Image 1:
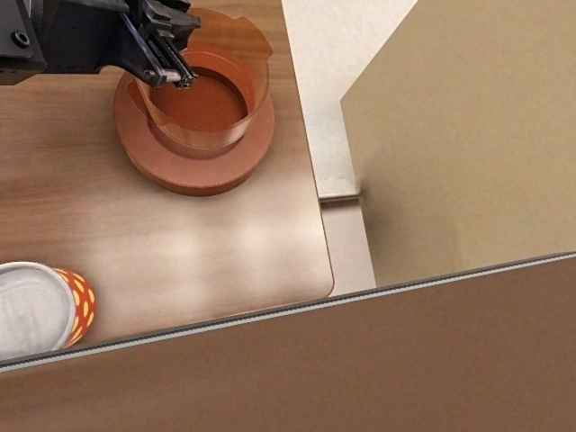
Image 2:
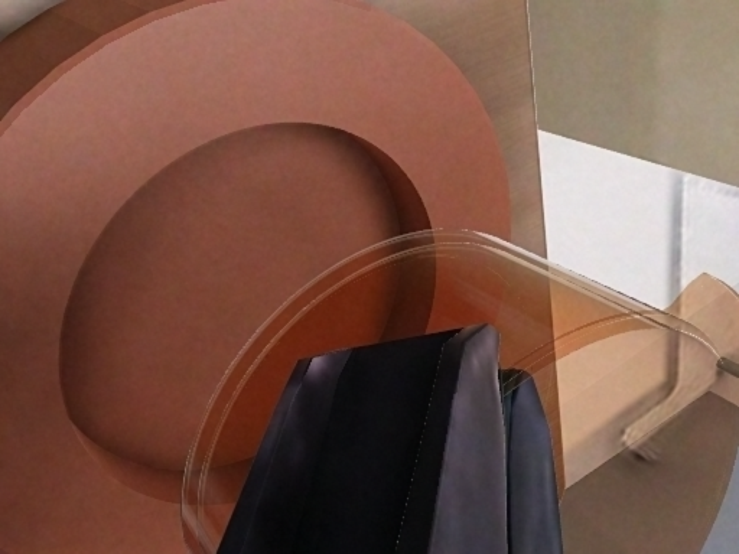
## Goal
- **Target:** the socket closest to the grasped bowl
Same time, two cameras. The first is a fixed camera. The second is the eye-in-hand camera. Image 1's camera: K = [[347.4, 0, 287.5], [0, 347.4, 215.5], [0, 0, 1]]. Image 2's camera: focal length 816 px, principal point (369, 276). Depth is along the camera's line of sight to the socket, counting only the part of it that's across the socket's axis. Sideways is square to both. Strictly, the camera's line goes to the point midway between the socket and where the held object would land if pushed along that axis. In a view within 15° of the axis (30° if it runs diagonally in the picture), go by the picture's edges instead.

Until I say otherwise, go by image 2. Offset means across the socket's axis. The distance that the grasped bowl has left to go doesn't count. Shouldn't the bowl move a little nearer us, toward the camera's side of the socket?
Yes
